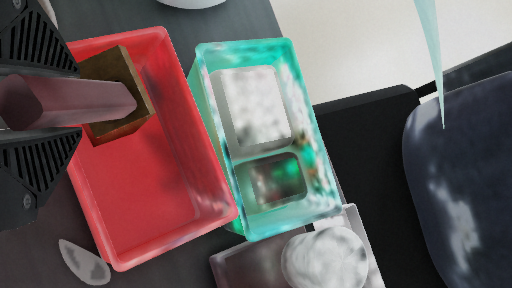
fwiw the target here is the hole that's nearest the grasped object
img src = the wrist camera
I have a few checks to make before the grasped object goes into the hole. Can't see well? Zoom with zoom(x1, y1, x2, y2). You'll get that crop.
zoom(60, 60, 170, 170)
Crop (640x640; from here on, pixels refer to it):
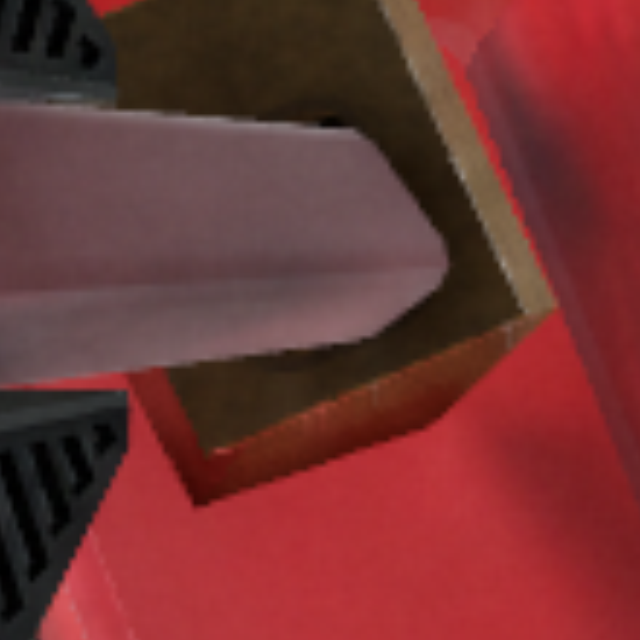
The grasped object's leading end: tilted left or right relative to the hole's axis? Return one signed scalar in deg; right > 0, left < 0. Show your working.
Leading end at [349, 236]
50 mm back along its center line: [146, 241]
If it were straight, that would be at [209, 246]
The difference has a component of 63.4 px left
At about 11.55 px/mm, that's 63.4 / 11.55 = 5.5 mm
Its tail end leans asin(5.5 / 50) = 6° that way, so its leading end points right
Final answer: 6
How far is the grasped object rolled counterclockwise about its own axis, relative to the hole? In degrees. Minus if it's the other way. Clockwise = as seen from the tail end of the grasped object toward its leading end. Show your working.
Across its leading end, its midline runs from [294, 159] to [403, 312]
Matched to the hole, that would run from [310, 150] to [388, 321]
So it's rolled about 12° counterclockwise
Final answer: 12
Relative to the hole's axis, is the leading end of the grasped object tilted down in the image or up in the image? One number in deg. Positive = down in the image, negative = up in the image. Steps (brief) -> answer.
Leading end at [349, 236]
50 mm back along its center line: [146, 241]
If it were straight, that would be at [209, 246]
The difference has a component of 5.7 px up in the image
At about 11.44 px/mm, that's 5.7 / 11.44 = 0.5 mm
Its tail end leans asin(0.5 / 50) = 1° that way, so its leading end points down in the image
Final answer: 1
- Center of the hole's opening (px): [301, 235]
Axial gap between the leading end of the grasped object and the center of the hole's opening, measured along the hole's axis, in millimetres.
Can't tell exactly when looking along the axis: probably 0 to 13 mm. A side view would settle it.
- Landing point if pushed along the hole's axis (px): [355, 235]
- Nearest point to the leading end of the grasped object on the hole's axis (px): [294, 235]
